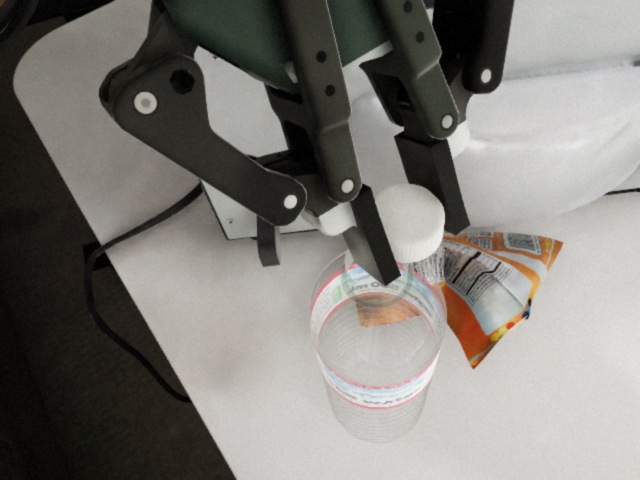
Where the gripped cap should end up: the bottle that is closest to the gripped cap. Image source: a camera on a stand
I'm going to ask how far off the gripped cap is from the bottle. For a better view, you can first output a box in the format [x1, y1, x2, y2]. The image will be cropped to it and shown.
[310, 130, 520, 340]
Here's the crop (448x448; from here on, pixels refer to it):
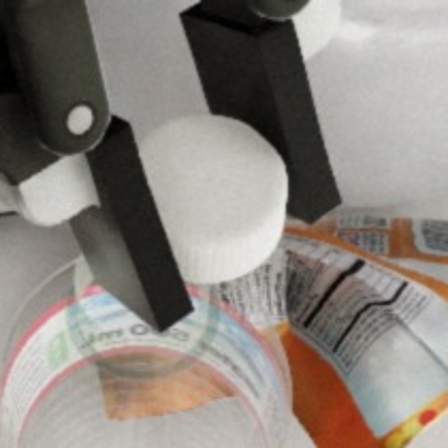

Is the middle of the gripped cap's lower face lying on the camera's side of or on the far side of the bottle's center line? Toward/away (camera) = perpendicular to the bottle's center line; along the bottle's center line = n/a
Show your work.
Bottom at (202, 213), bottle at (141, 307)
Gap along the axis ≈ 17.9 mm
Pushed straight on, it lands at (197, 264)
Its miss has a component of 46.3 px away from the camera
Scale that way ≈ 4.77 px/mm
Offset = 46.3 / 4.77 = 9.7 mm
Final answer: far side

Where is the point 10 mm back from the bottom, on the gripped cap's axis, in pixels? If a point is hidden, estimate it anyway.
(204, 181)

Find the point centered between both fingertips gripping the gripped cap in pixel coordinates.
(214, 246)

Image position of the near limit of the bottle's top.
(137, 379)

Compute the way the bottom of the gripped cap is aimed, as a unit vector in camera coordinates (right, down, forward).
[0.10, 0.51, 0.85]

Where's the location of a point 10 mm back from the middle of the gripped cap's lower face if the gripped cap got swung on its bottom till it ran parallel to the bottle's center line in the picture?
(205, 181)

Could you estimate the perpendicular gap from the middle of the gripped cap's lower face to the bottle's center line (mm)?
13.8 mm

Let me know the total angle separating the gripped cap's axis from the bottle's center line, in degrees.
1°
